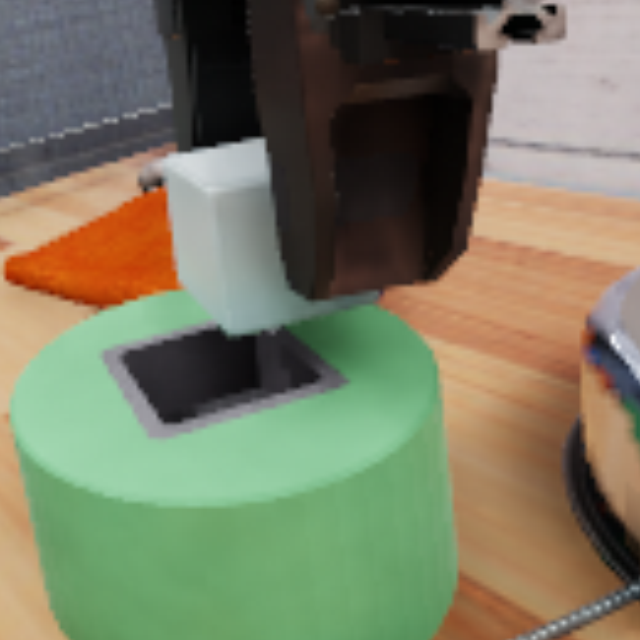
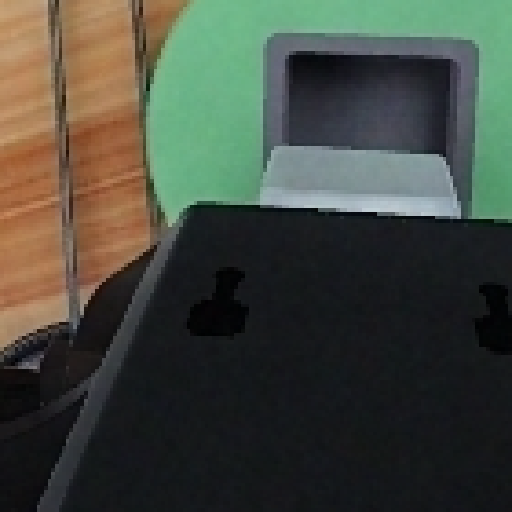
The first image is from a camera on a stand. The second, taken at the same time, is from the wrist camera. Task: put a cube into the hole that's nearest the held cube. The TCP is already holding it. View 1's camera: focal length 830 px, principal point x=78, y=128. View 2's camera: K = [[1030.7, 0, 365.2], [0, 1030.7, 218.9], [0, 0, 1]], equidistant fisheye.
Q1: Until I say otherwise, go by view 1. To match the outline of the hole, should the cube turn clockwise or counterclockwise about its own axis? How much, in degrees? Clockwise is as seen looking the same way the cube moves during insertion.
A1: 2° counterclockwise

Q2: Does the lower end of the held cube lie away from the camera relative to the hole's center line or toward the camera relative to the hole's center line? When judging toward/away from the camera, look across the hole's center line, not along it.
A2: Away
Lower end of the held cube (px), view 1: x=272, y=294
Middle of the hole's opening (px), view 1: x=213, y=366
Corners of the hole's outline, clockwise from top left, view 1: x=116, y=353, x=252, y=316, x=326, y=380, x=164, y=427
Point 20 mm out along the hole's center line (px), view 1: x=196, y=252
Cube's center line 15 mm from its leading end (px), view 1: x=262, y=206
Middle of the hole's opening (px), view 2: x=369, y=140
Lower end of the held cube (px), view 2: x=354, y=230
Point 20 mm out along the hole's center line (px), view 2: x=370, y=172
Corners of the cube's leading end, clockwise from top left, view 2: x=271, y=142, x=447, y=153, x=432, y=314, x=265, y=304
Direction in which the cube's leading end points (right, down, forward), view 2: [0.00, -0.31, 0.95]
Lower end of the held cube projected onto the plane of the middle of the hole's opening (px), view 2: x=354, y=209
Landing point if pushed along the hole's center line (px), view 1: x=280, y=353

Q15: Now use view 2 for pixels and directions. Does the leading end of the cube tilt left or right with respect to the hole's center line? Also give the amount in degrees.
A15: 0°

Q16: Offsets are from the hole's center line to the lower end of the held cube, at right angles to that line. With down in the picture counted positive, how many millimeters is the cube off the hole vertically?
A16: 11.0 mm

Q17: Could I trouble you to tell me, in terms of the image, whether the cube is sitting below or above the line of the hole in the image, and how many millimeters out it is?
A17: Below, 11.0 mm
